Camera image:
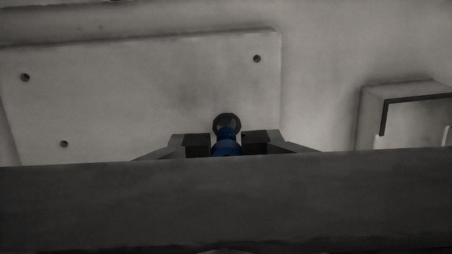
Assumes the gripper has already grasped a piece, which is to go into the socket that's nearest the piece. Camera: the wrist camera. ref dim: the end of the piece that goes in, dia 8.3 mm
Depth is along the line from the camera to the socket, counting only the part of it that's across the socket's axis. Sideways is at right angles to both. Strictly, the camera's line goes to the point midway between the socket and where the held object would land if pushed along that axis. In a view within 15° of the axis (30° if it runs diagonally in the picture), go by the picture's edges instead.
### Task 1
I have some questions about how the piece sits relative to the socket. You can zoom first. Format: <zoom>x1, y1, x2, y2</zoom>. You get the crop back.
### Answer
<zoom>170, 100, 270, 200</zoom>
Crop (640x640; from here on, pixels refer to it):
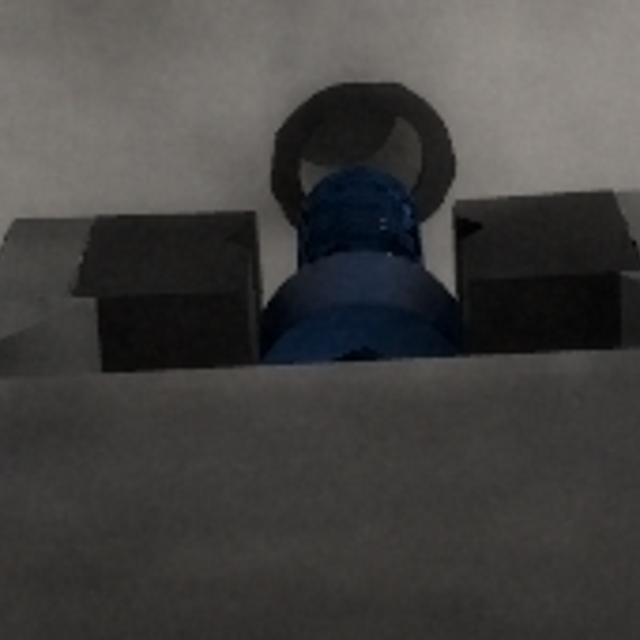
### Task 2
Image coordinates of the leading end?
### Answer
(358, 220)
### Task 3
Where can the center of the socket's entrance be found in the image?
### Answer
(362, 166)
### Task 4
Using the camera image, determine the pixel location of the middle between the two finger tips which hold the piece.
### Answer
(360, 313)
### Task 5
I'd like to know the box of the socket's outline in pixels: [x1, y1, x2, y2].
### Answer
[299, 107, 425, 224]
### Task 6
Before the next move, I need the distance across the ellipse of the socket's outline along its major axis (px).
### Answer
128
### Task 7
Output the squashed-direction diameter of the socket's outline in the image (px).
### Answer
115
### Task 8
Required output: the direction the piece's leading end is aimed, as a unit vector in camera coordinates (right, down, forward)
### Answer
[0.00, -0.34, 0.94]
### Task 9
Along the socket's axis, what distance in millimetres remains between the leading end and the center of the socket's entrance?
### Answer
3.6 mm
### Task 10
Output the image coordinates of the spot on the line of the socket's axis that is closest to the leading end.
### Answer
(372, 187)
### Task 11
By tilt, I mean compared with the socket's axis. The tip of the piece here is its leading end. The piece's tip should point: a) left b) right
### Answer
a
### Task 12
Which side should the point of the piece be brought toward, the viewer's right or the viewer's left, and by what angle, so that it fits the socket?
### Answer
The viewer's left, 8°
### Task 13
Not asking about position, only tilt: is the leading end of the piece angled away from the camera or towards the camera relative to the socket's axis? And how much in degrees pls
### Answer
7° away
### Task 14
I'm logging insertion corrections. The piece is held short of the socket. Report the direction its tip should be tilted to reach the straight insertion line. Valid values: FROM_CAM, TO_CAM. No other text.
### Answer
TO_CAM
